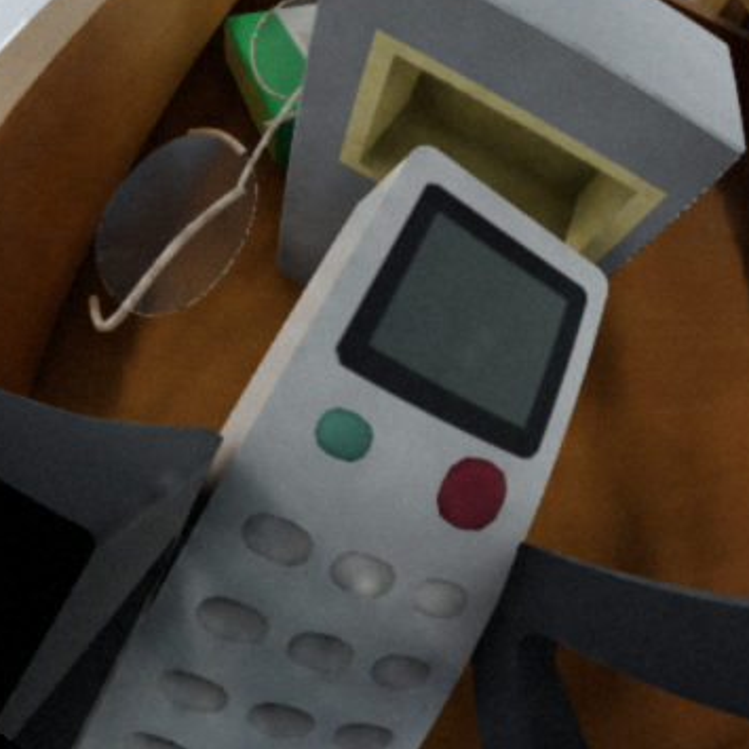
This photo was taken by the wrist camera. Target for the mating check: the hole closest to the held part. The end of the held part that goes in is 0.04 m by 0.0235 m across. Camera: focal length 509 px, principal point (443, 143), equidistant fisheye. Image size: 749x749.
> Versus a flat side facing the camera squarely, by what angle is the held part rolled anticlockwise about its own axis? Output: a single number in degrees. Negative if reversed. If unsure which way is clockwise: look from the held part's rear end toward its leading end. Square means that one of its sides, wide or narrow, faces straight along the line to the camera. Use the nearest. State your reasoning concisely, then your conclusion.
Across its leading end, its midline runs from (391, 169) to (564, 291)
Square to the camera, that would run from (381, 190) to (586, 278)
So it's rolled about 22° clockwise
Answer: -22
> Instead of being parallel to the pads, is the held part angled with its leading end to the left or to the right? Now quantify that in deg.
Right, 5 degrees
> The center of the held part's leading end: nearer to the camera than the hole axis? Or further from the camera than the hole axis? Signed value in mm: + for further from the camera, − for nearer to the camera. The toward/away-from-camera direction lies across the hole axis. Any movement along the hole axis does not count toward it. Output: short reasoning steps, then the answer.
Leading end at (483, 235), hole at (484, 176)
Gap along the axis ≈ 6.6 mm
Pushed straight in, it lands at (495, 209)
Its miss has a component of 25.0 px further from the camera
Scale that way ≈ 3.88 px/mm
Offset = 25.0 / 3.88 = 6.4 mm
Answer: 6.4
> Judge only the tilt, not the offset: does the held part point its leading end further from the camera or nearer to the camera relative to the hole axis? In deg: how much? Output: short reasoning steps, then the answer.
If it were straight, the held part would be seen about 51° from end-on
It's seen about 59° from end-on
Its rear end leans 59 - 51 = 8° further from the camera, so its leading end points nearer to the camera
Answer: Nearer, 8 degrees
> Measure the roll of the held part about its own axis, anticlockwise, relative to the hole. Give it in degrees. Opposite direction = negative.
-14
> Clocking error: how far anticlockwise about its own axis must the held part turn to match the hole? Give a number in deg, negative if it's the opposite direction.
14
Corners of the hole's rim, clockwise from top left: (394, 53), (637, 191), (555, 273), (358, 162)
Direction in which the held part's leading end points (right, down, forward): [0.39, -0.69, 0.61]
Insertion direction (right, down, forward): [0.38, -0.59, 0.71]
